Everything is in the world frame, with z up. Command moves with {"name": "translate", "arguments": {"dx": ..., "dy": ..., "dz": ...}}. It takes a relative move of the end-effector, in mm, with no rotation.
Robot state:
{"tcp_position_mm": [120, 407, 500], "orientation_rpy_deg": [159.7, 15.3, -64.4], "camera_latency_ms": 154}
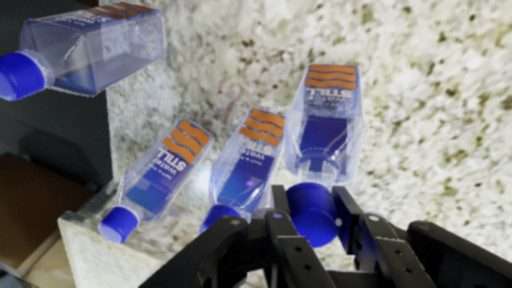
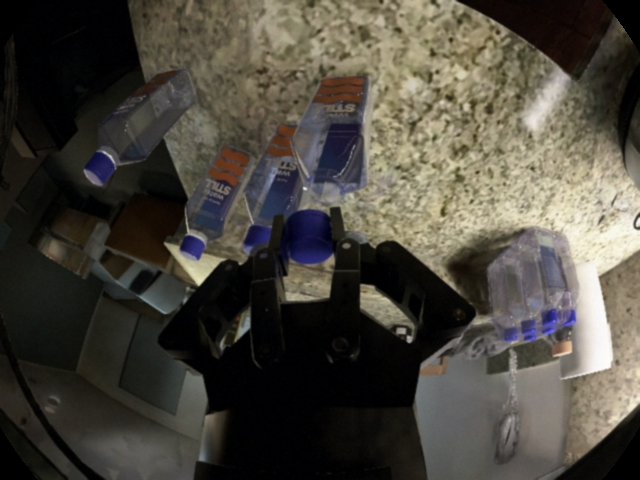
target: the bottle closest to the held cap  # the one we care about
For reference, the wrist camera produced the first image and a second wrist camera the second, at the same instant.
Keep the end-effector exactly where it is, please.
{"name": "translate", "arguments": {"dx": 0, "dy": 0, "dz": 0}}
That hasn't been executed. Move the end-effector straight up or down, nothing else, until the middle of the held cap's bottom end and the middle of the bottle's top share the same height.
{"name": "translate", "arguments": {"dx": 0, "dy": 0, "dz": -13}}
